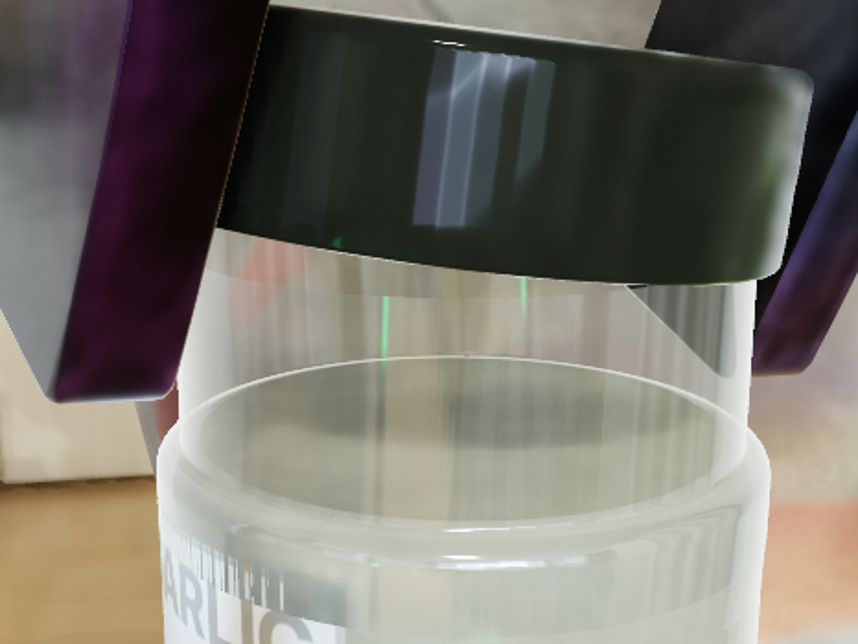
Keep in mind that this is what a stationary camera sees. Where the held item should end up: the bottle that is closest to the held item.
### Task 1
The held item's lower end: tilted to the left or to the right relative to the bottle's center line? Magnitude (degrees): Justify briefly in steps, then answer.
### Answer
Lower end at (433, 214)
10 mm back along its center line: (454, 63)
If it were straight, that would be at (434, 62)
The difference has a component of 20.5 px to the right
At about 15.4 px/mm, that's 20.5 / 15.4 = 1.3 mm
Its top leans asin(1.3 / 10) = 7° that way, so its lower end points to the left
Answer: left, 7 deg

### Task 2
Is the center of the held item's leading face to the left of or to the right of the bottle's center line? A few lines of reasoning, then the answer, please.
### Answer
Lower end at (433, 214), bottle at (458, 426)
Gap along the axis ≈ 15.7 mm
Pushed straight on, it lands at (432, 437)
Its miss has a component of 26.3 px to the left
Scale that way ≈ 14.25 px/mm
Offset = 26.3 / 14.25 = 1.8 mm
Answer: left

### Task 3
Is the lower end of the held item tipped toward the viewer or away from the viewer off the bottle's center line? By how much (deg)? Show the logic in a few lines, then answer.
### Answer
If it were straight, the held item would be seen about 80° from end-on
It's seen about 83° from end-on
Its top leans 83 - 80 = 3° away from the viewer, so its lower end points toward the viewer
Answer: toward, 3 deg

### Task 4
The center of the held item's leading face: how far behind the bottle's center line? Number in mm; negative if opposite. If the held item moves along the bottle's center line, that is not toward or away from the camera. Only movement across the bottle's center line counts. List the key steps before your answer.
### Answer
Lower end at (433, 214), bottle at (458, 426)
Gap along the axis ≈ 15.7 mm
Pushed straight on, it lands at (432, 437)
Its miss has a component of 11.3 px toward the viewer
Scale that way ≈ 4.41 px/mm
Offset = 11.3 / 4.41 = 2.6 mm
Answer: -2.6

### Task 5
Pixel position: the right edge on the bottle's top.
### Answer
(764, 429)

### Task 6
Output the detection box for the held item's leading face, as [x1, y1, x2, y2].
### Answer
[94, 161, 780, 287]

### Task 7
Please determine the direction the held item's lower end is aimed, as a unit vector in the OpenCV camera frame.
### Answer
[-0.12, 0.96, 0.24]
